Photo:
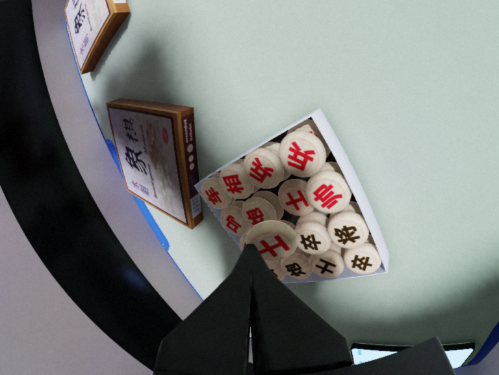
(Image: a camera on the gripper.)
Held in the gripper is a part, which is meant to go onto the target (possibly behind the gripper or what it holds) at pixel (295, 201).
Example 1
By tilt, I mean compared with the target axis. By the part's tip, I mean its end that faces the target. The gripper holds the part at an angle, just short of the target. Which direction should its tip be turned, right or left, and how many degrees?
Right, 24 degrees
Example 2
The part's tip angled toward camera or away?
away
